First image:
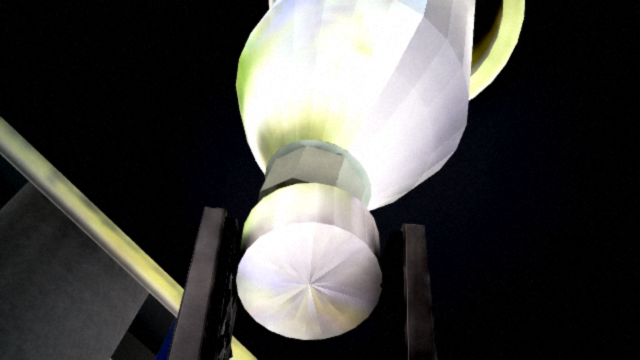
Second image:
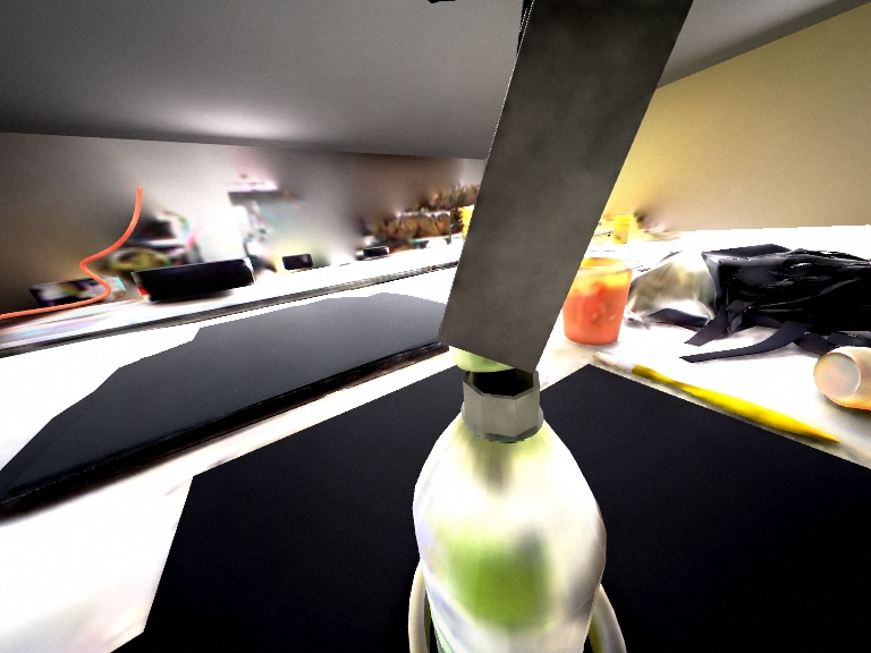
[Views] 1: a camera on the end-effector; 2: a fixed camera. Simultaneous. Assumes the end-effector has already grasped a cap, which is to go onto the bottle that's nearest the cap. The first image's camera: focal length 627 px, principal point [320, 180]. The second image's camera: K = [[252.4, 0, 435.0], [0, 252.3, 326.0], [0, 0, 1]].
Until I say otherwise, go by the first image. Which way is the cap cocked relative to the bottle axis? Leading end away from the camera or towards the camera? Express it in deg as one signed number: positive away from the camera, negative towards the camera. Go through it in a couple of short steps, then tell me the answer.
Leading end at [310, 237]
10 mm back along its center line: [309, 264]
If it were straight, that would be at [299, 269]
The difference has a component of 6.9 px towards the camera
At about 3.48 px/mm, that's 6.9 / 3.48 = 2.0 mm
Its tail end leans asin(2.0 / 10) = 12° that way, so its leading end points away from the camera
Answer: 12
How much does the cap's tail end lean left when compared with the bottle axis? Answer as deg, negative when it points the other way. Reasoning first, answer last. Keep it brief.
Leading end at [310, 237]
10 mm back along its center line: [309, 264]
If it were straight, that would be at [299, 269]
The difference has a component of 8.3 px right
At about 4.99 px/mm, that's 8.3 / 4.99 = 1.7 mm
Its tail end leans asin(1.7 / 10) = 10° that way, so its leading end points left
Answer: -10
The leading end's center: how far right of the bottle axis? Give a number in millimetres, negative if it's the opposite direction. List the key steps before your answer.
Leading end at [310, 237], bottle at [303, 221]
Gap along the axis ≈ 5.2 mm
Pushed straight on, it lands at [316, 221]
Its miss has a component of 11.9 px right
Scale that way ≈ 4.52 px/mm
Offset = 11.9 / 4.52 = 2.6 mm
Answer: 2.6
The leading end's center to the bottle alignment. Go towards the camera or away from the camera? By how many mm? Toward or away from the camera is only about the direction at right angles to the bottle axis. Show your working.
The first image: leading end at [310, 237], bottle at [303, 221]
The second image: leading end at [498, 356], bottle at [501, 376]
Let g be the gap along the axis, d the offset away from the first image's camera, and s the offset to the right in the first image
s ≈ 2.6 mm
In the first image it looks 2.5 mm out along the axis: 0.68 g + 0.74 d - 0.01 s = 2.5
In the second image it looks 5.9 mm out along the axis: 0.84 g - 0.08 d + 0.53 s = 5.9
Solving: g = 5.2 mm, d = -1.4 mm
Answer: 1.4 mm away
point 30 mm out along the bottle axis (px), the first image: [264, 324]
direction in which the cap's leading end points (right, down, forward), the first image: [0.00, -0.47, 0.88]
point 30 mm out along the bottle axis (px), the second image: [501, 278]
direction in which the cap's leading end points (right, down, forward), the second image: [0.21, 0.97, 0.13]
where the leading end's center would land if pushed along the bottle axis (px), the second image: [498, 371]
